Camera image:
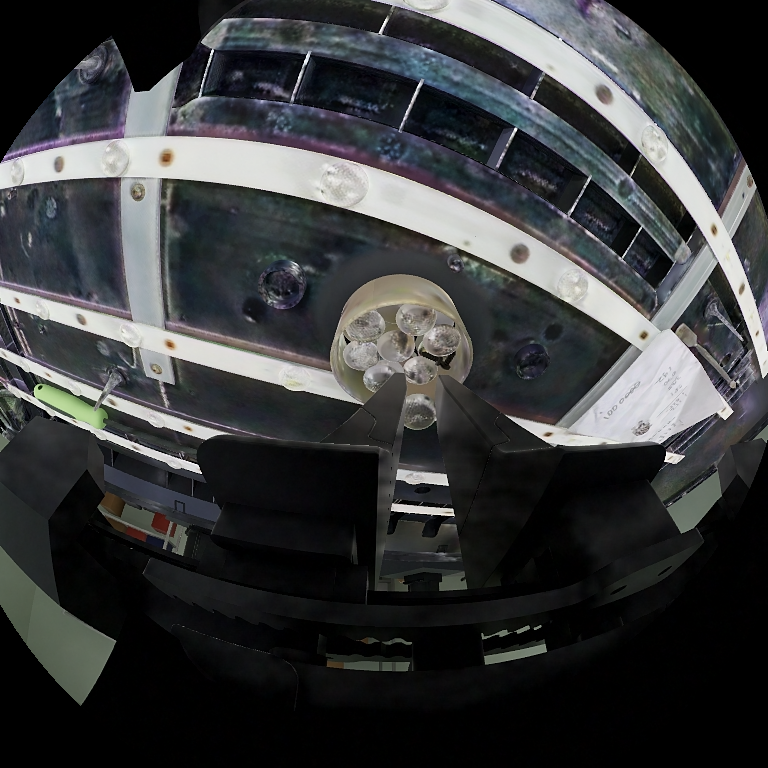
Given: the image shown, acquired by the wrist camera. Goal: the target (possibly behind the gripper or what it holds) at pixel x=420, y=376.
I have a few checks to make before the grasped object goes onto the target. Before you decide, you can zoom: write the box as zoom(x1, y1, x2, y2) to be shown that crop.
zoom(350, 350, 460, 460)
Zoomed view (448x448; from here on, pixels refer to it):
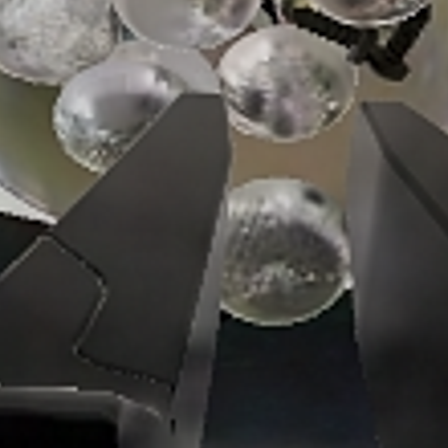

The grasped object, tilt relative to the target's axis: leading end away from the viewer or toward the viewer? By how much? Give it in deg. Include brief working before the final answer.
If it were straight, the grasped object would be seen about 50° from end-on
It's seen about 30° from end-on
Its tail end leans 50 - 30 = 20° toward the viewer, so its leading end points away from the viewer
Final answer: away, 20 degrees

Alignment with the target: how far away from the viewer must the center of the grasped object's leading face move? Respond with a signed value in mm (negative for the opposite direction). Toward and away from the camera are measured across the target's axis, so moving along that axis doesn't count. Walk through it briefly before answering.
Leading end at [275, 248], target at [288, 105]
Gap along the axis ≈ 19.1 mm
Pushed straight on, it lands at [261, 110]
Its miss has a component of 1.7 px away from the viewer
Scale that way ≈ 6.76 px/mm
Offset = 1.7 / 6.76 = 0.3 mm
Final answer: -0.3

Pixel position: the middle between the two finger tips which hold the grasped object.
[279, 149]

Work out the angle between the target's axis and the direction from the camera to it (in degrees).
44 degrees

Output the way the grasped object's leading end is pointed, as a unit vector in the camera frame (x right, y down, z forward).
[0.04, -0.42, 0.91]

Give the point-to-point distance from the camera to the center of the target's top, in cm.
13.3 cm

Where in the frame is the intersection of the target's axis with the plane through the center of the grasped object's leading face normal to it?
[305, 242]
